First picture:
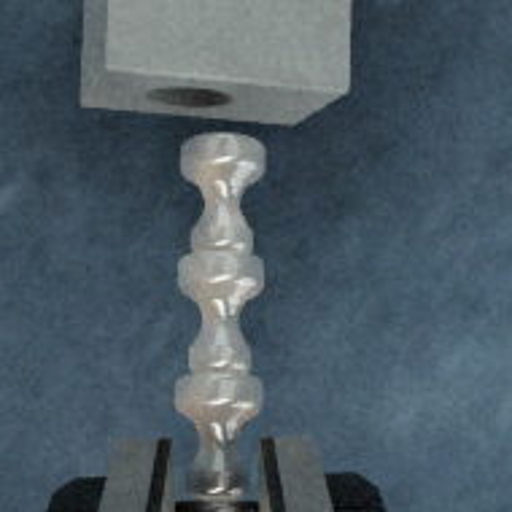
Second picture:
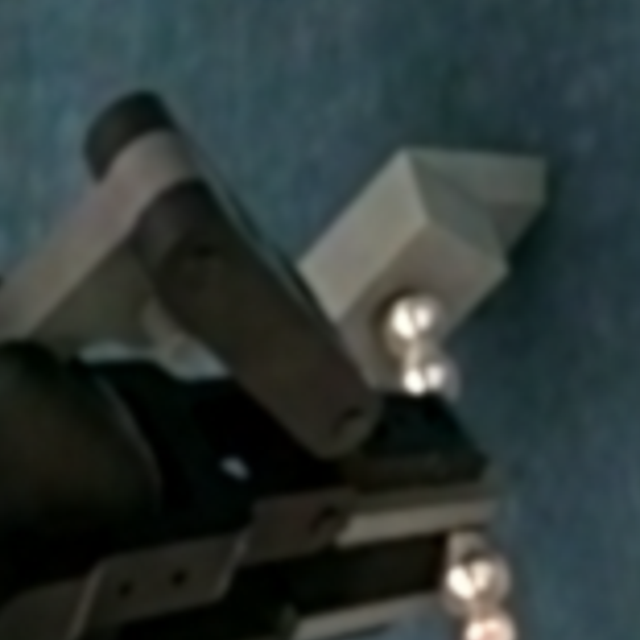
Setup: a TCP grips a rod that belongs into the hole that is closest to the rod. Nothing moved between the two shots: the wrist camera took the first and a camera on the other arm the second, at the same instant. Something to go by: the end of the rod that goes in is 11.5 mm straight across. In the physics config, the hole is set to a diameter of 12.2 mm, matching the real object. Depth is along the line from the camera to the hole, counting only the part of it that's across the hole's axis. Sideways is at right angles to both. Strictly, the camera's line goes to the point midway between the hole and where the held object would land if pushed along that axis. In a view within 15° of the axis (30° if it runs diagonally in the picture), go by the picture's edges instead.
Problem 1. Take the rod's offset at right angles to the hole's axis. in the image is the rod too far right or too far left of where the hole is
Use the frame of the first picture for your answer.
too far right
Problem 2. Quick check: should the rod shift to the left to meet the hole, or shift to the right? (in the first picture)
It should shift to the left.
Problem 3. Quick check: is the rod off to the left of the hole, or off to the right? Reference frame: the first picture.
It's off to the right.
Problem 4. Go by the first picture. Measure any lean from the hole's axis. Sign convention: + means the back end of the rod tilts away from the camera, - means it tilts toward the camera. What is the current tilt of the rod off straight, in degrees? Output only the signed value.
-8
